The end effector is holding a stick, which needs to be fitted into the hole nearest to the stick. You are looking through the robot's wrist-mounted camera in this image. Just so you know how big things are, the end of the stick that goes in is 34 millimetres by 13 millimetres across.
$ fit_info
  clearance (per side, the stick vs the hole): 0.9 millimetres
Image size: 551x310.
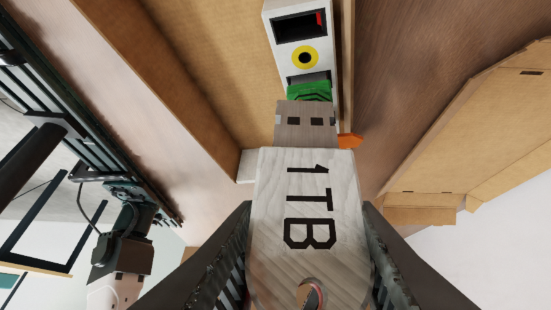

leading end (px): [303, 106]
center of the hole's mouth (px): [299, 27]
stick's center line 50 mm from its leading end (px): [305, 178]
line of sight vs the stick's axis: 44.0 deg
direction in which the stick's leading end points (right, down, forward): [0.00, -0.77, 0.63]
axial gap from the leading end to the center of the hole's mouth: 73.2 mm
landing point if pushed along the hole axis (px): [302, 45]

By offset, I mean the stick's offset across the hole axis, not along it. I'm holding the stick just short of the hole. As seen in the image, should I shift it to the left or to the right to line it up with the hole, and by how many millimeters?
To the left, 2.7 mm

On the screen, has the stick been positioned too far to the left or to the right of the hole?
It has been positioned too far to the right.

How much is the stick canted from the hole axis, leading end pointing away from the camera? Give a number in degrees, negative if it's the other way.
0.6

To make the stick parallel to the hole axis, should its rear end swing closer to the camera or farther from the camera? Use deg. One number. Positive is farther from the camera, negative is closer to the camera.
0.6

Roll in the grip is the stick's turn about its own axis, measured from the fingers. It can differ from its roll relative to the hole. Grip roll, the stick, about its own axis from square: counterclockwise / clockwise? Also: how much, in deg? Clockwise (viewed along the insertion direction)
clockwise, 7.6 deg

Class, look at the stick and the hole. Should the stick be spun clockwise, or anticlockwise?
anticlockwise

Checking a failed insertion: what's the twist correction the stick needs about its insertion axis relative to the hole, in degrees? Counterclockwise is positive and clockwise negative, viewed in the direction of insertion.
13.8°

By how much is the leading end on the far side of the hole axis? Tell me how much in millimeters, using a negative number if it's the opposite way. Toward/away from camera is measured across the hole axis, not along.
15.2

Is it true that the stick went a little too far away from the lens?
Yes

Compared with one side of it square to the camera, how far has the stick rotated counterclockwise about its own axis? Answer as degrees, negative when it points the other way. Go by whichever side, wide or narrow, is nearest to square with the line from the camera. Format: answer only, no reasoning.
-5.2
